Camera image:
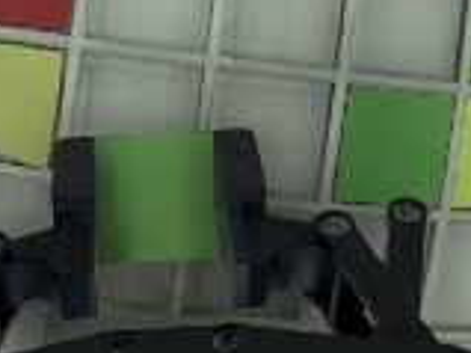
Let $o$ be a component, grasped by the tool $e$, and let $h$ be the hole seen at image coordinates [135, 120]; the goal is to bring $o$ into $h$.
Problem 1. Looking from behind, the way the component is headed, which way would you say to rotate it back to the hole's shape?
Clockwise.
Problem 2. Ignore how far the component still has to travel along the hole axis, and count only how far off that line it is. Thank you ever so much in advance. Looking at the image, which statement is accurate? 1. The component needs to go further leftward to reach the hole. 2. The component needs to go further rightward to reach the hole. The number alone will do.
1
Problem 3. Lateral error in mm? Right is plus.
3.5 mm
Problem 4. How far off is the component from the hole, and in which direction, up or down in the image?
13.9 mm down
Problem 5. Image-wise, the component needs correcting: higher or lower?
Higher
